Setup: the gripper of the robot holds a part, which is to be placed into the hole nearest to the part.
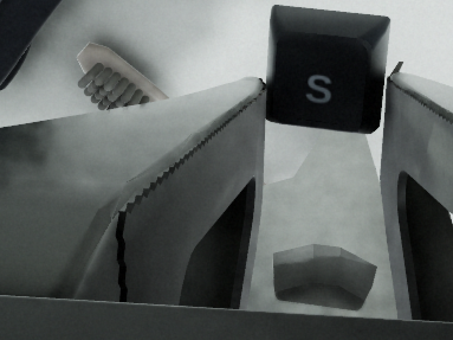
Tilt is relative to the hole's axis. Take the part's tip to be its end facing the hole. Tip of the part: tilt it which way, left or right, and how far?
4° to the right

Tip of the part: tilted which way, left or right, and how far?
4° to the left

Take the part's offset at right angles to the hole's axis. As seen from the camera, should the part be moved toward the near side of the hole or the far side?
far

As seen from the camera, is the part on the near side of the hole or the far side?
near

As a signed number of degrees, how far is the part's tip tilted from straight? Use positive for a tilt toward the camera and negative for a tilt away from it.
+15°

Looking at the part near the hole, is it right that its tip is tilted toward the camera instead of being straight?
Yes

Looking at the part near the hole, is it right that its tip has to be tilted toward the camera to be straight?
No

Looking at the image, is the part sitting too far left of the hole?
Yes

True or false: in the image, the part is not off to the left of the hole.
False

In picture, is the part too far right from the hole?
No
